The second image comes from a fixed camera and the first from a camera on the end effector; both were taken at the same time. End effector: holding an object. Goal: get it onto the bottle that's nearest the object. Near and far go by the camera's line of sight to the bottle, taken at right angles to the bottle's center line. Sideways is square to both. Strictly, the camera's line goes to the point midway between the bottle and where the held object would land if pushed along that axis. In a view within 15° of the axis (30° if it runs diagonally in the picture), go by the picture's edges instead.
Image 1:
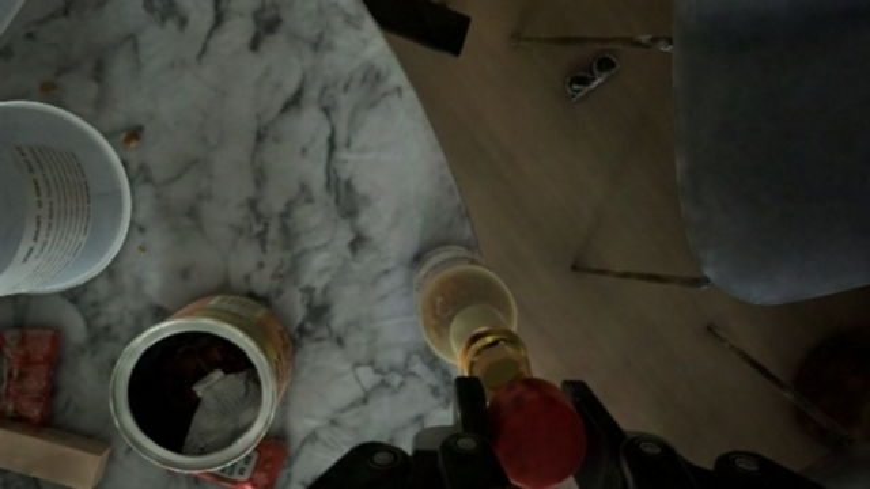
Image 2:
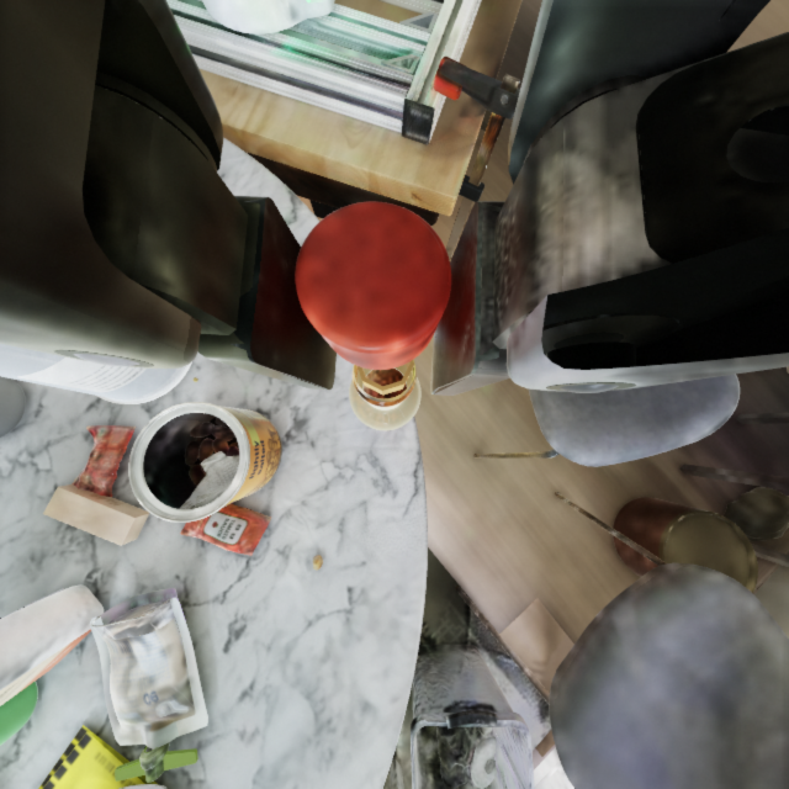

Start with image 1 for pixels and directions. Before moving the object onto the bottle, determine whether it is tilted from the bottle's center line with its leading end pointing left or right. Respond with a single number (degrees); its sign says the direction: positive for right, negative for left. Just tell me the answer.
1

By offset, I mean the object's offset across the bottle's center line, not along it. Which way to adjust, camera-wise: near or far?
Far.

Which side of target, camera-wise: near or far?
Near.

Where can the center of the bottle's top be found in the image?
(506,380)

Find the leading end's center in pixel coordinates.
(528,420)

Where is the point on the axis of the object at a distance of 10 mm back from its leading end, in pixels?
(537,438)

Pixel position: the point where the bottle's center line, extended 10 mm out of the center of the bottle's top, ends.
(512,392)

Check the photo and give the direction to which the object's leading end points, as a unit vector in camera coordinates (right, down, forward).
[-0.07, -0.14, 0.99]

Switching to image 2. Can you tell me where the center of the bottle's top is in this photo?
(385,361)

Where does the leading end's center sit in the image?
(378,310)

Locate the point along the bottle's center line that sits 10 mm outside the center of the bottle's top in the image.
(384,352)

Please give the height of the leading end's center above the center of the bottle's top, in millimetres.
32.9 mm

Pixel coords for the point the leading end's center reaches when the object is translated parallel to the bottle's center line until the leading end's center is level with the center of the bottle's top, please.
(382,357)

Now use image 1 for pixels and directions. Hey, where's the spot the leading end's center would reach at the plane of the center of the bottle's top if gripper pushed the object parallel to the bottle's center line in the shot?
(503,376)
